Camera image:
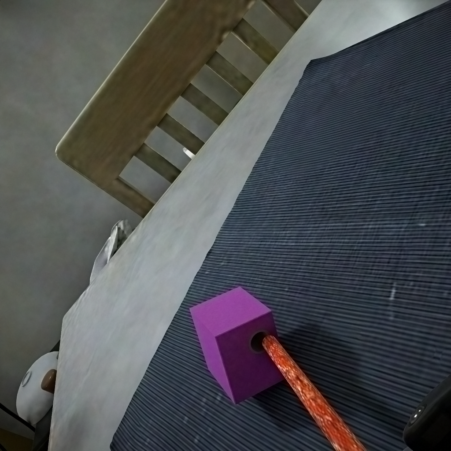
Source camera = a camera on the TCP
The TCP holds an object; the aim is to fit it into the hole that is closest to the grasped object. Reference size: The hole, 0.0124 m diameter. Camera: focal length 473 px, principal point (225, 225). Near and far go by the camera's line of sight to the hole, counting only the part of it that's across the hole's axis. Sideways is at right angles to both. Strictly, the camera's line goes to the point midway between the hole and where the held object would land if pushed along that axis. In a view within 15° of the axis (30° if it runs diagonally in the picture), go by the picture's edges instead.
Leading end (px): (269, 342)
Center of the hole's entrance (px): (260, 341)
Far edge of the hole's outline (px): (266, 347)
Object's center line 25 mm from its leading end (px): (280, 357)
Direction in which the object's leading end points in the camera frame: [-0.16, -0.09, 0.98]
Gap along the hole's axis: 2 mm
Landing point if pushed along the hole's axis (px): (267, 341)
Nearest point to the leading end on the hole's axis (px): (261, 343)

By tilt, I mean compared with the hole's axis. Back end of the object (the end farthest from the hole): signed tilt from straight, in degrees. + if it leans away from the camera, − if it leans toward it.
-15°

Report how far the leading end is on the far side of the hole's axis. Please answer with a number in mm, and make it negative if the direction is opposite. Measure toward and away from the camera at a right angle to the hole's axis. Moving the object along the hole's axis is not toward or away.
+4

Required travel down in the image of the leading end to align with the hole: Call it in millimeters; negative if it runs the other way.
+3

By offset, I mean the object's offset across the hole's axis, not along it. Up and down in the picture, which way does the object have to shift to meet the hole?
Down
